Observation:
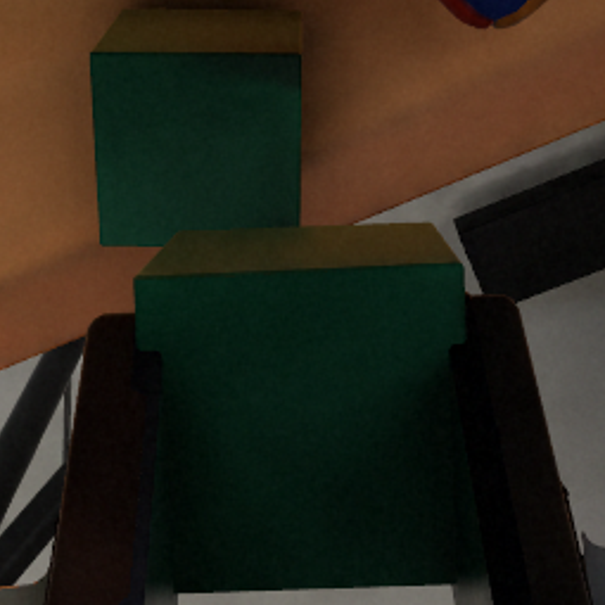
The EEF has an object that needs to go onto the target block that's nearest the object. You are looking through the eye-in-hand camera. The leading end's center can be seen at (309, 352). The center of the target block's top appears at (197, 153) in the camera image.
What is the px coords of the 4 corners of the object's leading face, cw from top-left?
(176, 230), (433, 220), (441, 472), (187, 481)

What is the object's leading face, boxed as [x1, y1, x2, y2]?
[176, 220, 441, 481]

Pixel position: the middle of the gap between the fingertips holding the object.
(303, 373)

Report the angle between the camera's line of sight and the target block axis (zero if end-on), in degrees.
20.1 degrees

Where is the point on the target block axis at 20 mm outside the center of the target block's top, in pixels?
(183, 206)

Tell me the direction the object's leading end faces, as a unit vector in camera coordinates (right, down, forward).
[0.00, -0.07, 1.00]

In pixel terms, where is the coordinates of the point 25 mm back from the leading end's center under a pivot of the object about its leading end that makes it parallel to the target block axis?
(310, 485)

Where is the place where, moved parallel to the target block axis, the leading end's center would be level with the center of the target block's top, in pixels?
(308, 227)

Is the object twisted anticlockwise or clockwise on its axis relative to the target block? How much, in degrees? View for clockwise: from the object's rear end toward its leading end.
Anticlockwise, 2.7 degrees

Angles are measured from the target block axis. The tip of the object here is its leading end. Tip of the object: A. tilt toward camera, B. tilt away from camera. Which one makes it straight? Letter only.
A

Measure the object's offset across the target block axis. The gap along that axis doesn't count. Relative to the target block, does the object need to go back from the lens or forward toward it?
Forward toward the lens, 9.3 mm.

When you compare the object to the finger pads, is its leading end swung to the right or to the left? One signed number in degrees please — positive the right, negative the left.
+2.2

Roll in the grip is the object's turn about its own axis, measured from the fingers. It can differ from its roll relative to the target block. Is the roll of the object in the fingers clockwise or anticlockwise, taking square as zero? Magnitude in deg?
Clockwise, 0.1 degrees

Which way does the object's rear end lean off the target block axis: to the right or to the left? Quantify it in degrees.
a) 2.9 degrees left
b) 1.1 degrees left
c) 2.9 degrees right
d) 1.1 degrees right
a

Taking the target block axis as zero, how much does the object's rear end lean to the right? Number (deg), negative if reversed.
-2.9
